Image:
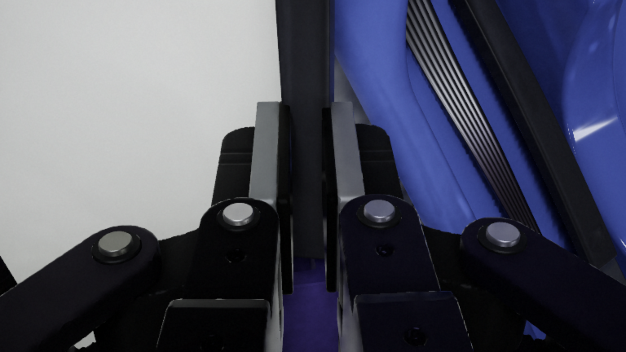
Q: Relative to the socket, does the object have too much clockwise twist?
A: Yes.
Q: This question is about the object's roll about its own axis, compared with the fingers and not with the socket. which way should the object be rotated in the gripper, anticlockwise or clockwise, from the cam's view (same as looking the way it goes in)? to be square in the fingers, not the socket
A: anticlockwise
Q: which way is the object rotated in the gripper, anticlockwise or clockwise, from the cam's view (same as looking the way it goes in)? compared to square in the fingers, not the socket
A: clockwise
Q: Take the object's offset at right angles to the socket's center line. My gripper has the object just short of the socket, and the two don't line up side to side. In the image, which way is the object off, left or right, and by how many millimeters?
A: Right, 5.1 mm
